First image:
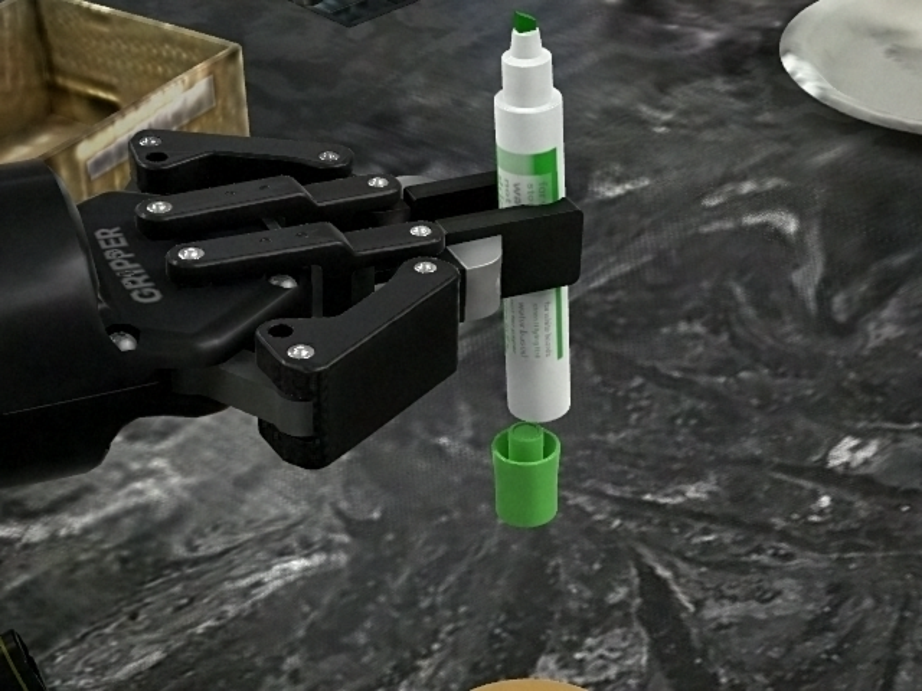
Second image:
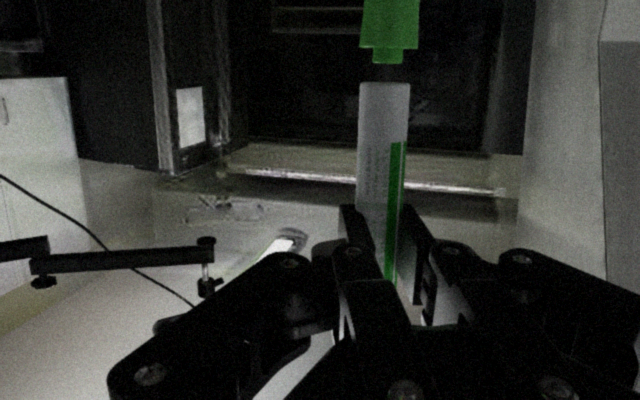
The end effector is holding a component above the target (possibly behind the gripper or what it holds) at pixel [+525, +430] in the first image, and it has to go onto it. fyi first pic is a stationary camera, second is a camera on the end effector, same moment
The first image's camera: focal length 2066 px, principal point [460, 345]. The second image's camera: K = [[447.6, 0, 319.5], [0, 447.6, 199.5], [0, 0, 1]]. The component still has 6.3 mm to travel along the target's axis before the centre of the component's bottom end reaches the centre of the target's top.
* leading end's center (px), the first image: [539, 406]
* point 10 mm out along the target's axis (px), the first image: [525, 400]
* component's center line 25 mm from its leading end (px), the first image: [536, 328]
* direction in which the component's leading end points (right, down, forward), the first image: [0.05, 0.84, 0.54]
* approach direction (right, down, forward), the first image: [0.03, 0.84, 0.54]
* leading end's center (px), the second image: [385, 82]
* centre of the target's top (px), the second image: [387, 63]
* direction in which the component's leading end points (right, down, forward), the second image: [0.01, -0.96, -0.29]
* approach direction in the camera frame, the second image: [0.03, -0.95, -0.30]
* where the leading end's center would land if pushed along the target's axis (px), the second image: [386, 63]
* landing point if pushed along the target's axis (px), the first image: [539, 425]
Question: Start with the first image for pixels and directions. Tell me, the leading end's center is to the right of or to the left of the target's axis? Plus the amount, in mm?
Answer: right, 3.8 mm
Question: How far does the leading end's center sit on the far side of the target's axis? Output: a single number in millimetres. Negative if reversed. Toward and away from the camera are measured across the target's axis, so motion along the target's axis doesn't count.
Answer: 2.4
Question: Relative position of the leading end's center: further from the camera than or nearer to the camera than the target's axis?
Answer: further
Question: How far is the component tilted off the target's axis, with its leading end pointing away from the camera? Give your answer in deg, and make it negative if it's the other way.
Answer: 0
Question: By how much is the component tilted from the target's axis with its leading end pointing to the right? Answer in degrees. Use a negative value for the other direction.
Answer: 1
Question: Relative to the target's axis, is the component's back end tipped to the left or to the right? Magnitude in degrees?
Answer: left, 1°
